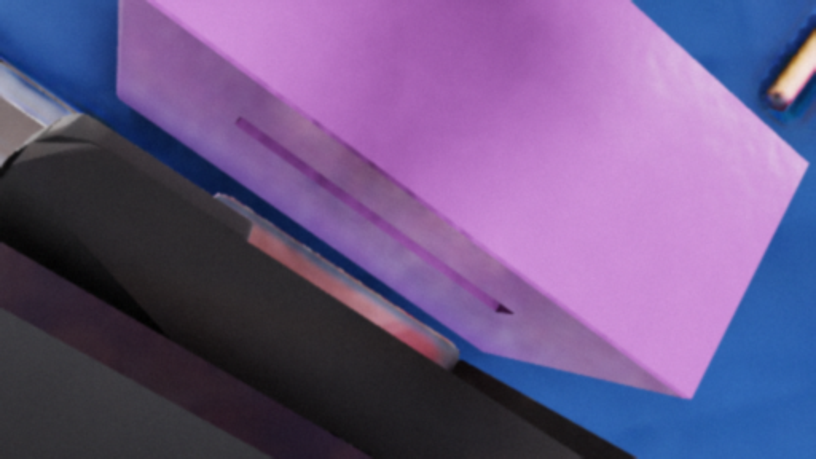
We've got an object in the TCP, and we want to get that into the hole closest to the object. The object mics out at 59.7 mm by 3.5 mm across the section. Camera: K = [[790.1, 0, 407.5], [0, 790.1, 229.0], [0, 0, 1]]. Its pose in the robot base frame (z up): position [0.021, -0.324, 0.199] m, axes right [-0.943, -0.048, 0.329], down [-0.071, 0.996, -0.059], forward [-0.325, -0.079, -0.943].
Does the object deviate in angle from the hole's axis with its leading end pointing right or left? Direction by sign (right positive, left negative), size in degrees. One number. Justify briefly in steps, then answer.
Leading end at [346, 273]
10 mm back along its center line: [319, 317]
If it were straight, that would be at [318, 317]
The difference has a component of 1.1 px right
At about 5.17 px/mm, that's 1.1 / 5.17 = 0.2 mm
Its tail end leans asin(0.2 / 10) = 1° that way, so its leading end points left
Final answer: -1
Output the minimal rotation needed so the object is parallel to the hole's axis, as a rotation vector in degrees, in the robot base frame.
[0, 0, -1]
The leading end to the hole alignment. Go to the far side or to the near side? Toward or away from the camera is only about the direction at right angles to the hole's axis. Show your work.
Leading end at [346, 273], hole at [379, 222]
Gap along the axis ≈ 10.6 mm
Pushed straight in, it lands at [374, 229]
Its miss has a component of 8.5 px to the far side
Scale that way ≈ 1.1 px/mm
Offset = 8.5 / 1.1 = 7.7 mm
Final answer: Near side
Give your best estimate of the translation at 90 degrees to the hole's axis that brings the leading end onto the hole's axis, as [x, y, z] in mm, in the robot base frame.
[1.4, -0.8, 7.6]
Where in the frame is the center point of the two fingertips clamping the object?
[317, 314]
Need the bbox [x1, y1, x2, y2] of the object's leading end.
[219, 190, 462, 349]
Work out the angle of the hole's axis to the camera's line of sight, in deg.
77 deg
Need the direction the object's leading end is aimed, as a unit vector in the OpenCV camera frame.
[0.50, -0.84, 0.22]
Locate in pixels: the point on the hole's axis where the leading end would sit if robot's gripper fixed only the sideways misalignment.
[349, 268]
